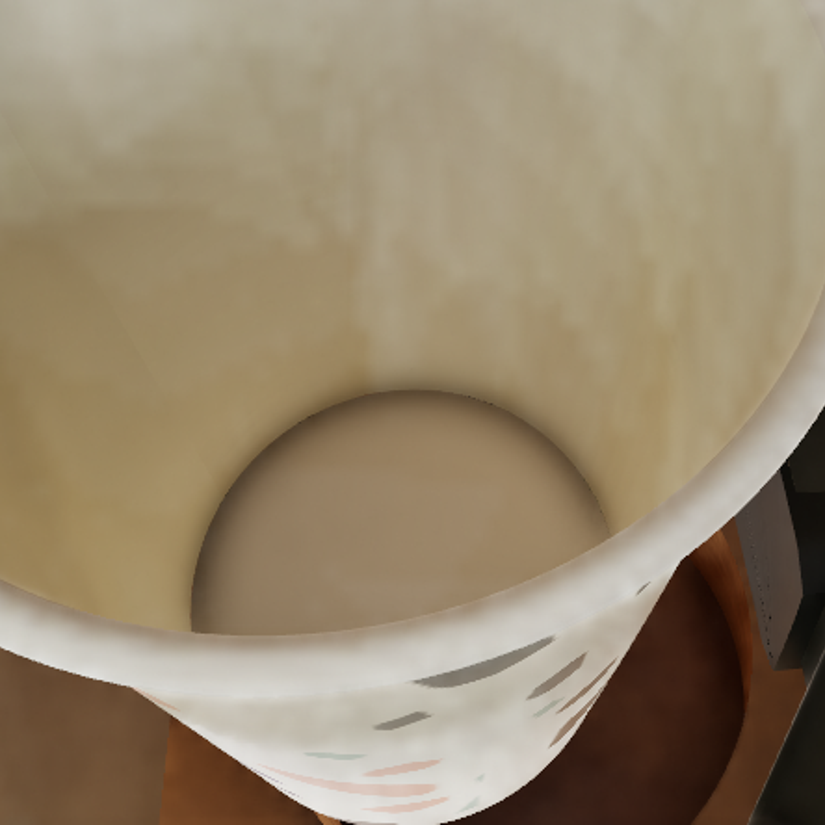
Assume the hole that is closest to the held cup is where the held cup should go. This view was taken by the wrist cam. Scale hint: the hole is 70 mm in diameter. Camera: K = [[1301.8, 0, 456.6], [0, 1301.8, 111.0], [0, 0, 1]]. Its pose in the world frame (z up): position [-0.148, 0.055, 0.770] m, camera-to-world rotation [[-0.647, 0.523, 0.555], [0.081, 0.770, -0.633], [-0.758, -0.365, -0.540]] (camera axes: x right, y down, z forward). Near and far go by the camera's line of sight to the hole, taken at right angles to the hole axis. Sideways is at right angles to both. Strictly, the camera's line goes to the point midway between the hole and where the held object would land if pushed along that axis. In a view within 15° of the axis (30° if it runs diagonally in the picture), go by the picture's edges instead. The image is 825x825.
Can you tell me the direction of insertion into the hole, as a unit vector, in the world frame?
[0.67, 0.00, -0.75]

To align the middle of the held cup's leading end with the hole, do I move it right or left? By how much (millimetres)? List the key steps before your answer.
Leading end at (406, 598), hole at (506, 631)
Gap along the axis ≈ 5.9 mm
Pushed straight in, it lands at (413, 611)
Its miss has a component of 78.0 px left
Scale that way ≈ 6.91 px/mm
Offset = 78.0 / 6.91 = 11.3 mm
Answer: right, 11.3 mm

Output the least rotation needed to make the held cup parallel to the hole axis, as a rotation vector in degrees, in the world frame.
[-1, 6, -1]

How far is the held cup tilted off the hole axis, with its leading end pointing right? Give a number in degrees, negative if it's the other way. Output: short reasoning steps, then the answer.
Leading end at (406, 598)
50 mm back along its center line: (382, 442)
If it were straight, that would be at (335, 453)
The difference has a component of 47.7 px right
At about 8.83 px/mm, that's 47.7 / 8.83 = 5.4 mm
Its rear end leans asin(5.4 / 50) = 6° that way, so its leading end points left
Answer: -6

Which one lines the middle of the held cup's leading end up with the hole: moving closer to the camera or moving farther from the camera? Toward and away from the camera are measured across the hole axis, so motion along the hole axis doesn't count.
closer

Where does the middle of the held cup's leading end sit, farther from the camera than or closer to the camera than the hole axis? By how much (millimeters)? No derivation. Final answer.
farther, 8.5 mm

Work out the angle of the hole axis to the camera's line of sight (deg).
18°

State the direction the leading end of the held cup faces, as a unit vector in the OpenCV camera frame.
[0.03, 0.64, 0.76]
